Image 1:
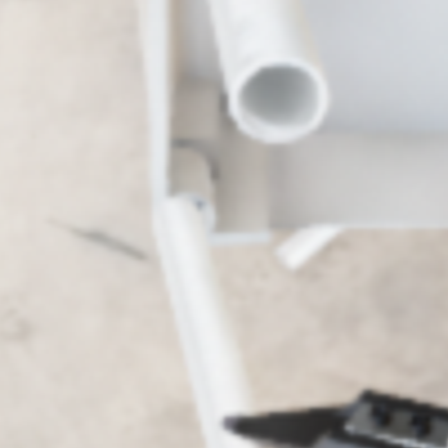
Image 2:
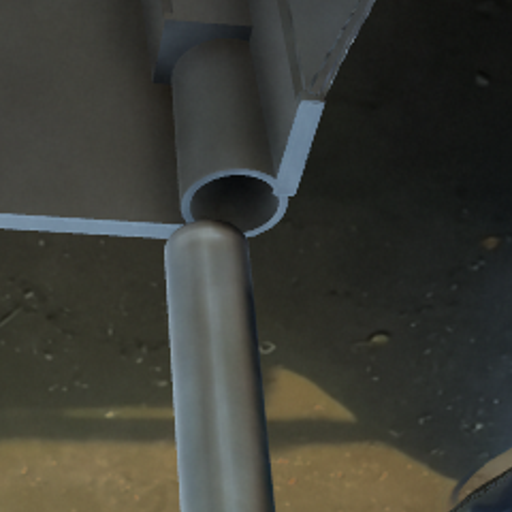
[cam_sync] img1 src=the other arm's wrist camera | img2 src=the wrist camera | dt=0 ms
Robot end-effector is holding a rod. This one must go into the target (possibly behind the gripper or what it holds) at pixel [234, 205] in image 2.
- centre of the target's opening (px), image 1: [185, 219]
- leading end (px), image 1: [175, 217]
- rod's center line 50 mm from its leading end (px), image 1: [199, 305]
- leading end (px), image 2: [206, 248]
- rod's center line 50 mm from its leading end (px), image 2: [226, 489]
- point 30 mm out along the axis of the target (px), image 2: [247, 348]
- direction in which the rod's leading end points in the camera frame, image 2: [-0.04, -0.81, 0.59]
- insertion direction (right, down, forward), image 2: [-0.04, -0.85, 0.53]
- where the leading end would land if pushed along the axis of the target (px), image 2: [204, 216]
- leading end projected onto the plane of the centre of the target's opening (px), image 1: [174, 206]
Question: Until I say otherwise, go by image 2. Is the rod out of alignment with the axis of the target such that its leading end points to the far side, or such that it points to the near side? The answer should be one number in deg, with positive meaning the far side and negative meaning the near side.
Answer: 4
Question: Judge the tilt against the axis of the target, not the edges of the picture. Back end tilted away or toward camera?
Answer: toward
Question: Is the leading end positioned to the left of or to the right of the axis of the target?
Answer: left
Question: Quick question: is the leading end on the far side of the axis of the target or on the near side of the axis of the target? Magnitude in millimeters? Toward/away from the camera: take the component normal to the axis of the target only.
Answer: far side, 2 mm
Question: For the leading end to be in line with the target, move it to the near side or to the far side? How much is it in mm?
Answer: near side, 2 mm
